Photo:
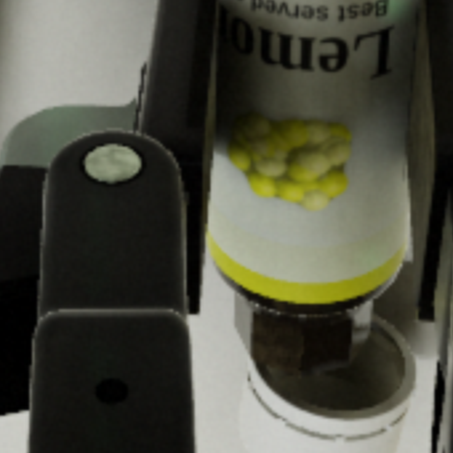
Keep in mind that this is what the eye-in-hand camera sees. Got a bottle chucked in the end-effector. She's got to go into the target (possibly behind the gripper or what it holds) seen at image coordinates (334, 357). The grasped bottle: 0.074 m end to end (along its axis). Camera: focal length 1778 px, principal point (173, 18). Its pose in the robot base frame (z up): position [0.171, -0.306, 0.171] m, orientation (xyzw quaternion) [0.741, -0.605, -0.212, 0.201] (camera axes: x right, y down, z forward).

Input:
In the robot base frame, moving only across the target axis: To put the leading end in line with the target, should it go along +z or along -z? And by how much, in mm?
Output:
1.8 mm +z
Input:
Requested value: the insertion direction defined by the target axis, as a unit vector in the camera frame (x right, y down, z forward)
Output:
[-0.11, 0.82, 0.56]
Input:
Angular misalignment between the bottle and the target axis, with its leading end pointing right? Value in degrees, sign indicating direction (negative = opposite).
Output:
+7
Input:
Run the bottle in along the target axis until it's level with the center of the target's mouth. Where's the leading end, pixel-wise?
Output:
(298, 342)
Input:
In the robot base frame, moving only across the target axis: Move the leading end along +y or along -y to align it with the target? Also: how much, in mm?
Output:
4.3 mm -y
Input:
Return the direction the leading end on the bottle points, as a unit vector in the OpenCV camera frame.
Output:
[0.01, 0.83, 0.55]
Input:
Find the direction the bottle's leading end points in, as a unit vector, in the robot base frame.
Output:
[-0.98, -0.18, 0.00]
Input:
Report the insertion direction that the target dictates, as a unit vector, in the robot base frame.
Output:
[-1.00, -0.07, 0.00]
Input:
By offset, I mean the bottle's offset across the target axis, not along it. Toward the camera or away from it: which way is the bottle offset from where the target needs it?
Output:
Away
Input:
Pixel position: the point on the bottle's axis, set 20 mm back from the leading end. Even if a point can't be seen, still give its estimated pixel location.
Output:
(307, 201)
